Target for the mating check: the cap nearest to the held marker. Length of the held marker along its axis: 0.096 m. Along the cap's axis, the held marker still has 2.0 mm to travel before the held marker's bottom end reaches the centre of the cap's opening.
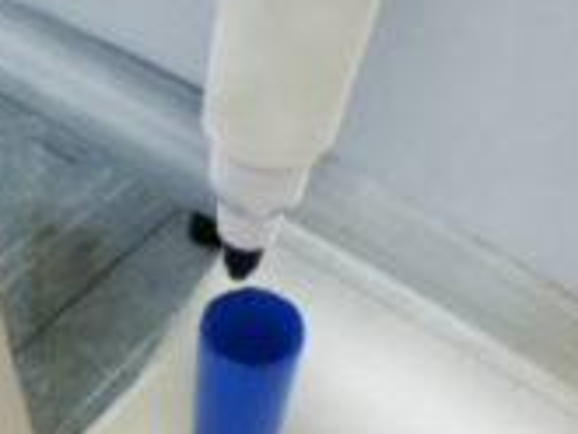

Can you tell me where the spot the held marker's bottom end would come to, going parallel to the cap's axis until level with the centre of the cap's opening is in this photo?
(236, 290)
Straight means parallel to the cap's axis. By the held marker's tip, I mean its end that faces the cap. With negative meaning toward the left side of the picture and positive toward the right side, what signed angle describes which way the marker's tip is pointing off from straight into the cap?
-2.2°
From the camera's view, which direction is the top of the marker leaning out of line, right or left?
Right
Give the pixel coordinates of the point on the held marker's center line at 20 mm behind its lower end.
(268, 126)
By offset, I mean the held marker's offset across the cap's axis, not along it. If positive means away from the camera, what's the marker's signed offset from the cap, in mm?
+4.4 mm
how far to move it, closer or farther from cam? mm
closer, 4.4 mm
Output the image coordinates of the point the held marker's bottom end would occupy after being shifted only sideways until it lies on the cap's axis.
(253, 314)
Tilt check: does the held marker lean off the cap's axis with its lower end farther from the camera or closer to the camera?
farther
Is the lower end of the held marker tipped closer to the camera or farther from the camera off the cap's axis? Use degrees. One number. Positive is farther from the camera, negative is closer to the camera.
+2.5
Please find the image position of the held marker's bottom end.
(237, 277)
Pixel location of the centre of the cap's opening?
(251, 327)
